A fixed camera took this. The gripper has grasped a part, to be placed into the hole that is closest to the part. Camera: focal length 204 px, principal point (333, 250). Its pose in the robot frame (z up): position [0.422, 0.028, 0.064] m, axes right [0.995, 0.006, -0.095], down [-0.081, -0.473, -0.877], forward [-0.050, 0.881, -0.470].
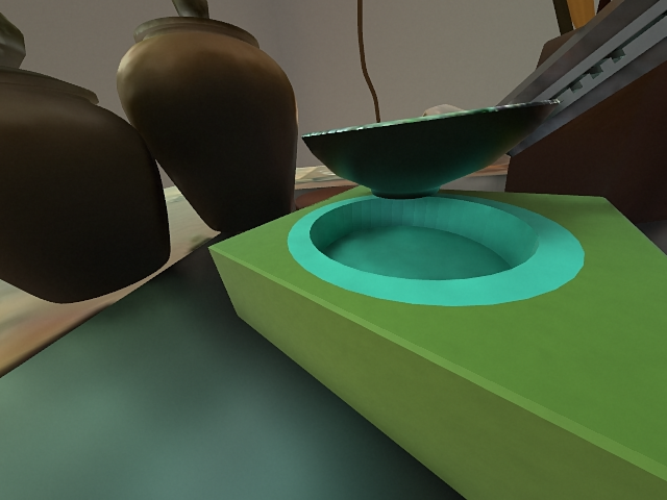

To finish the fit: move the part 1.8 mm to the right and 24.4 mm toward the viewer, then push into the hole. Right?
Yes. It's already straight, so go ahead.

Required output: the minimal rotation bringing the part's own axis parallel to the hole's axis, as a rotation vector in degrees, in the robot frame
[-2, 1, 0]

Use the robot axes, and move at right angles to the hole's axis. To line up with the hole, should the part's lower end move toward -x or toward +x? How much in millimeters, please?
5.7 mm -x

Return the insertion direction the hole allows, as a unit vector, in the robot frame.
[0.00, 0.00, -1.00]

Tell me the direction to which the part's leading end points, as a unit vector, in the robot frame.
[0.02, 0.03, -1.00]

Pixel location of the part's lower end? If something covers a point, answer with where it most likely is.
(403, 190)

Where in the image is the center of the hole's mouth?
(406, 221)

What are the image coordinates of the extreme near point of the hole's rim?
(403, 278)

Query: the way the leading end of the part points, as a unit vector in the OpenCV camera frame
[0.12, 0.86, 0.50]

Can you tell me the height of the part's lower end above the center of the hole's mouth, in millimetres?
5.9

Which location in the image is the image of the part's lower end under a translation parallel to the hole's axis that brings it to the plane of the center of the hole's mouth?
(402, 202)
